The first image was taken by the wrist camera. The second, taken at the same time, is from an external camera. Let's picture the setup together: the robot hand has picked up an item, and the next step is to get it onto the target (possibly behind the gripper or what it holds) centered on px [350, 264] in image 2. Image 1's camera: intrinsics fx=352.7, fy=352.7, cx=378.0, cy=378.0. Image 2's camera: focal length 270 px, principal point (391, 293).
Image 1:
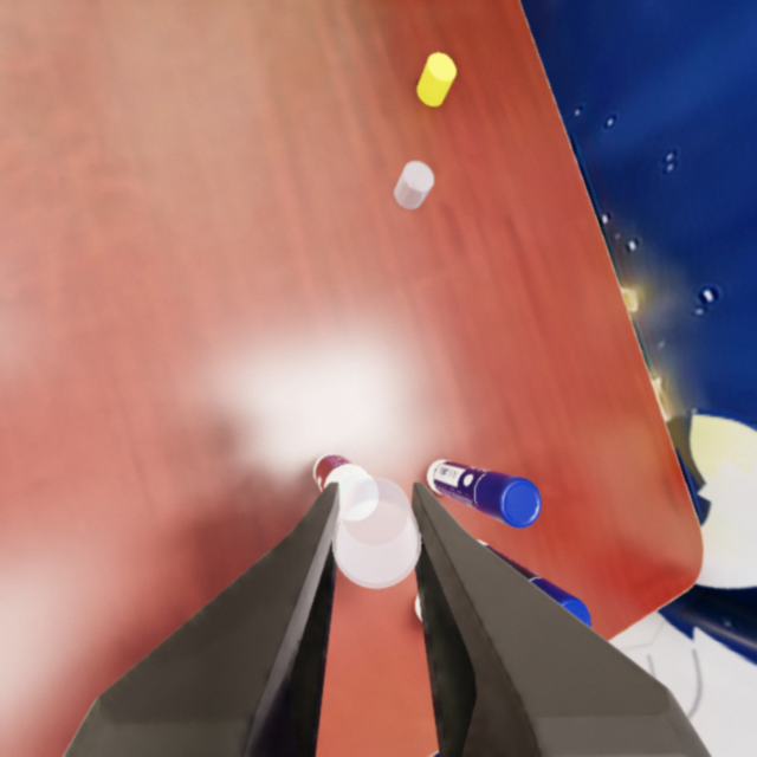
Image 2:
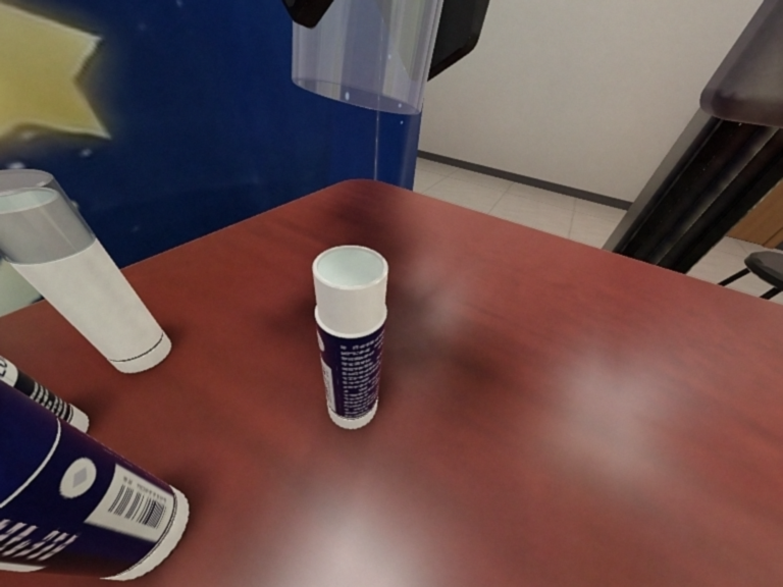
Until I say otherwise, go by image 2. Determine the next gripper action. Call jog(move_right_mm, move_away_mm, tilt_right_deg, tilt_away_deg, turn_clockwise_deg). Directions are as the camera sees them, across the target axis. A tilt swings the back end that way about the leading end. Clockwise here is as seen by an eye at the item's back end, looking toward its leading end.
jog(-2.0, 1.2, -7, -12, 0)
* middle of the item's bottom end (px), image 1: (375, 512)
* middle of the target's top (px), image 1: (355, 495)
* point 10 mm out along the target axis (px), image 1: (359, 500)
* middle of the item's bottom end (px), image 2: (358, 99)
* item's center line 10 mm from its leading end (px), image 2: (366, 33)
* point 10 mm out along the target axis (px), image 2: (350, 235)
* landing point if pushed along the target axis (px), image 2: (357, 267)
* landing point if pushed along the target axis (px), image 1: (353, 491)
